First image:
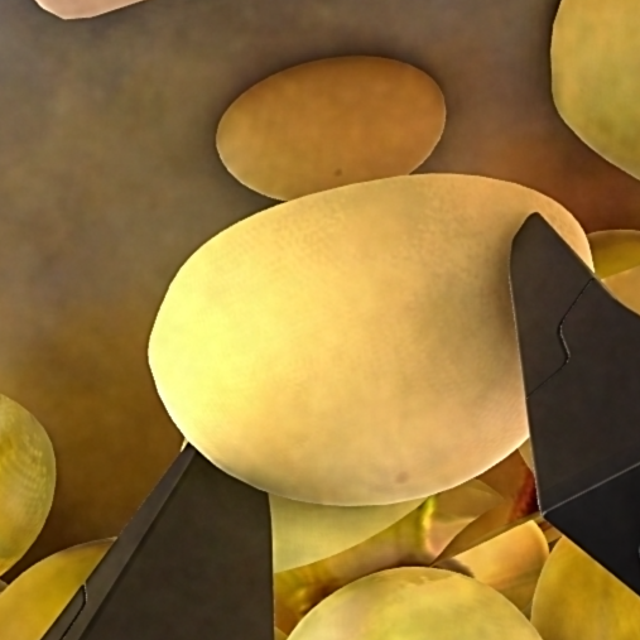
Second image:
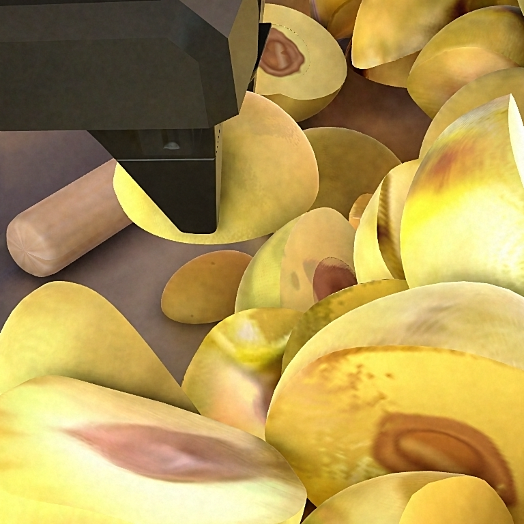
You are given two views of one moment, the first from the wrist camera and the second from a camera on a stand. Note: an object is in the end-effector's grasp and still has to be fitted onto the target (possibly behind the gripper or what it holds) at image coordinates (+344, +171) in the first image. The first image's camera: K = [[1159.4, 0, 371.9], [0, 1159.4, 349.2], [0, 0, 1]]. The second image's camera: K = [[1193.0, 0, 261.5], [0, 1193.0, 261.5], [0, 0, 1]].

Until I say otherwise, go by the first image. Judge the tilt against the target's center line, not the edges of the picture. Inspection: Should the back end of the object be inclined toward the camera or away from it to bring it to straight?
The back end should be inclined 5.4° toward the camera.

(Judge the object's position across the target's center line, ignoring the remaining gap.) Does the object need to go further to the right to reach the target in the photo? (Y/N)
Y

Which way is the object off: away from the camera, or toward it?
away

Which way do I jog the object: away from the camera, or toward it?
toward
